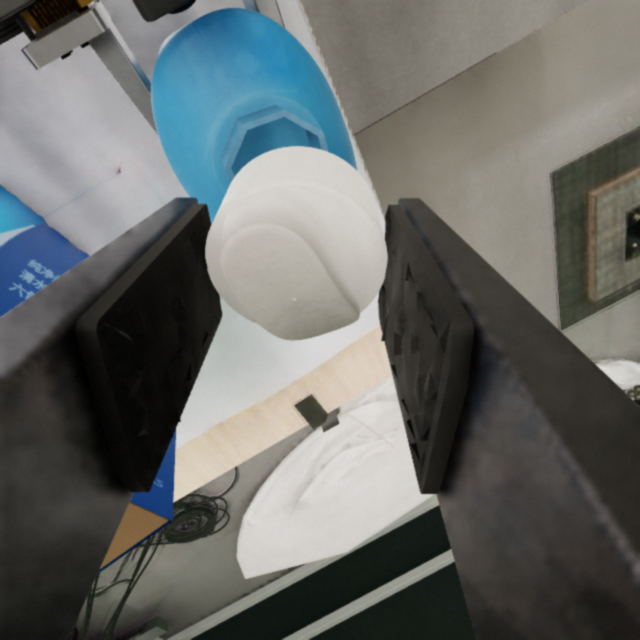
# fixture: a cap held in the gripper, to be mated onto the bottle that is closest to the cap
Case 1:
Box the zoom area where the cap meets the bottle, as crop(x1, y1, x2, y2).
crop(80, 70, 410, 400)
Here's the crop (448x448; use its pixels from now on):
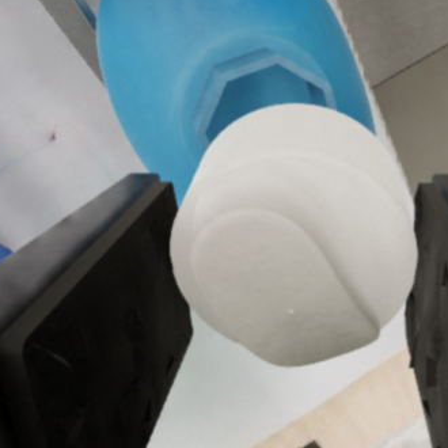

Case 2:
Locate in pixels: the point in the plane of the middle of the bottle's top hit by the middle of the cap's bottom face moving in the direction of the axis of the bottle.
(270, 170)

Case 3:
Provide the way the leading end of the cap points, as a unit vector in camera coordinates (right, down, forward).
[0.01, -0.67, 0.74]

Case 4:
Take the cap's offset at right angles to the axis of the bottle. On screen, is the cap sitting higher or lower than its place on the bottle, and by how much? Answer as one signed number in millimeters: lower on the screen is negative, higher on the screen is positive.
-6 mm

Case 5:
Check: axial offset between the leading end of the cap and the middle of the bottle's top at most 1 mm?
no

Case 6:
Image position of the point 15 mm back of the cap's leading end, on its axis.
(294, 266)

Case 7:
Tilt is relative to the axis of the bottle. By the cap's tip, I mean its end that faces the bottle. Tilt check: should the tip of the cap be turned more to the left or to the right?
left

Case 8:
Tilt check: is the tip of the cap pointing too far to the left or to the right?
right

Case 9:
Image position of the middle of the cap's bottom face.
(299, 209)

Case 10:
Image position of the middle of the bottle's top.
(273, 137)

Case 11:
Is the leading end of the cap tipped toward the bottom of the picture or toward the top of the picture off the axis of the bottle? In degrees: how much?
10° up

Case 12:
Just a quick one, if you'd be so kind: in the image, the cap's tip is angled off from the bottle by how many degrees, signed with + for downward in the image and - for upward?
-10°

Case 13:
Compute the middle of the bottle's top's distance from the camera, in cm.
10.8 cm

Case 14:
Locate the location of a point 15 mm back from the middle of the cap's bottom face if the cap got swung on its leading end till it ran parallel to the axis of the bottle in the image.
(325, 246)
